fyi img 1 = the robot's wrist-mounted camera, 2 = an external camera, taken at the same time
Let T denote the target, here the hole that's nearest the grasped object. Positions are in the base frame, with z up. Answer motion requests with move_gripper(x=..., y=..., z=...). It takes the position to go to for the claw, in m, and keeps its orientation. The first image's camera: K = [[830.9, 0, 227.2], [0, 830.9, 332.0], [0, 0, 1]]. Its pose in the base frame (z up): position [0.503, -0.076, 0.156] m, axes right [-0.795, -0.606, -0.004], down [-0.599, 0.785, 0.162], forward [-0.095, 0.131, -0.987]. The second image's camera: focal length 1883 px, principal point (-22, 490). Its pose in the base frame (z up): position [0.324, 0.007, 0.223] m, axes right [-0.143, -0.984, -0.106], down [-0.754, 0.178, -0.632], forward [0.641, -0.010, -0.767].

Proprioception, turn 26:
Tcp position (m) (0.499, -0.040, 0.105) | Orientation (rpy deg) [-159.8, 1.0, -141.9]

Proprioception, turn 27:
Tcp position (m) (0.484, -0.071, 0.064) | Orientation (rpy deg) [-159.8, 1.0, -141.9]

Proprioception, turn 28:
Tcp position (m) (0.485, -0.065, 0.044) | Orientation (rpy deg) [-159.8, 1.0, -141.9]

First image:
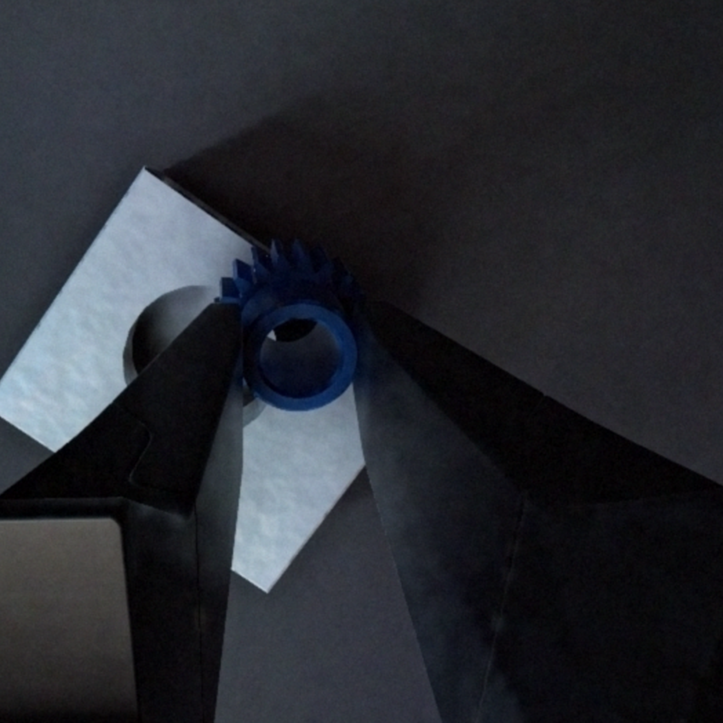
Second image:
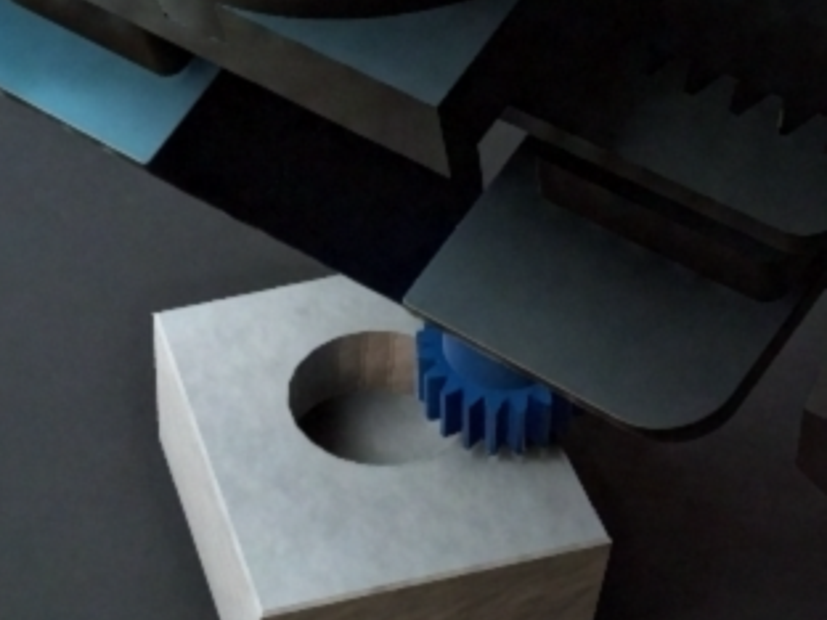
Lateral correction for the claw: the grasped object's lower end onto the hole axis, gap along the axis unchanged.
move_gripper(x=0.490, y=-0.050, z=0.044)
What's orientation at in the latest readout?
[-159.8, 1.0, -141.9]
